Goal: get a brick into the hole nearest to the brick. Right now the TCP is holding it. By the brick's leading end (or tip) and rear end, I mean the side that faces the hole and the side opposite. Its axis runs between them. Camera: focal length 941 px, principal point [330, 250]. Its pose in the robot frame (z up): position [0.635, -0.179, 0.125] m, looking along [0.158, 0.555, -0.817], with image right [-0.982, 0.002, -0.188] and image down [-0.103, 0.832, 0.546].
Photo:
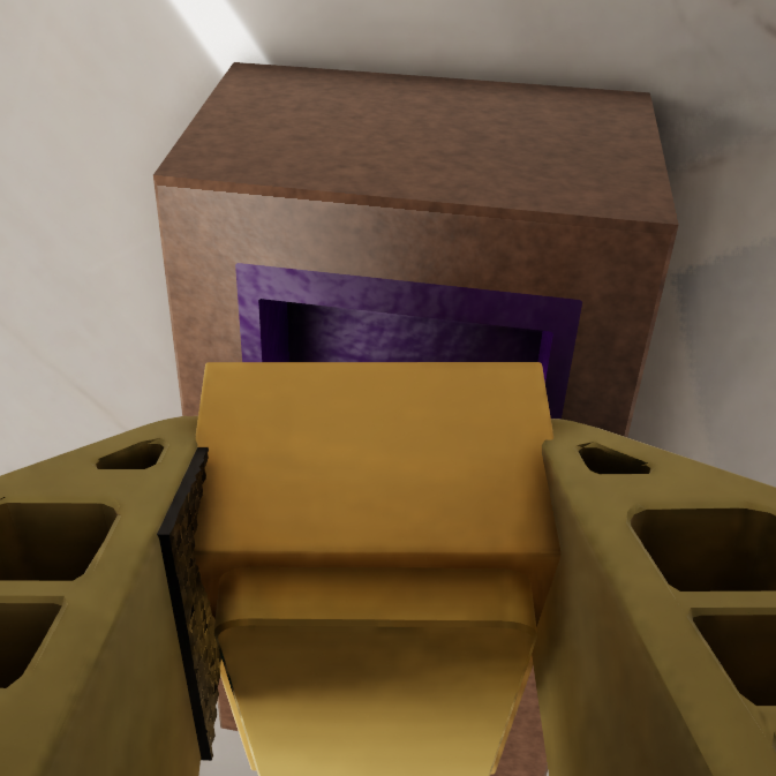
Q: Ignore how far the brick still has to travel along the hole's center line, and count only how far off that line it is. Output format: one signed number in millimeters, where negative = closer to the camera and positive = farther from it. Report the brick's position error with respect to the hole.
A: -14

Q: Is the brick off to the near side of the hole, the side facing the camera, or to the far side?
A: near

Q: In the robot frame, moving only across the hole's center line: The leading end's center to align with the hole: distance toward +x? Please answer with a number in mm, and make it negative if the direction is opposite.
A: -1

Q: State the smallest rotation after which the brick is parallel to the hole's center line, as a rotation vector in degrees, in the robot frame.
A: [13, 9, 0]

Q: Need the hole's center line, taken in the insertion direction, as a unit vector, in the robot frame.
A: [0.00, 0.00, -1.00]

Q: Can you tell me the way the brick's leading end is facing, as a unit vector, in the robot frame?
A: [0.16, -0.23, -0.96]

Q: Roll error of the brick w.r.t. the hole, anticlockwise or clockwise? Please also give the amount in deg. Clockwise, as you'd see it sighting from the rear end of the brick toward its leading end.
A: 0.2° anticlockwise

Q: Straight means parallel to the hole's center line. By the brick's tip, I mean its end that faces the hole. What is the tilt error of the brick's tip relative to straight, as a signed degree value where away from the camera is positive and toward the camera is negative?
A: -12.4°
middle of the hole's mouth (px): [392, 505]
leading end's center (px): [371, 520]
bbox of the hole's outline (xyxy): [258, 298, 553, 668]
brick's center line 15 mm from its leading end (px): [373, 649]
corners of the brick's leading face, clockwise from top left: [205, 360], [542, 360], [482, 626], [261, 624]
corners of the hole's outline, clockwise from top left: [258, 298], [553, 332], [498, 668], [277, 631]
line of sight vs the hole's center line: 49.0°
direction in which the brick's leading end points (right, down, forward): [0.02, -0.73, 0.68]
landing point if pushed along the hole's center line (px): [389, 430]
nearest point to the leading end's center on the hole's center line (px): [376, 598]
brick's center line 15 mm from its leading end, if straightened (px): [350, 631]
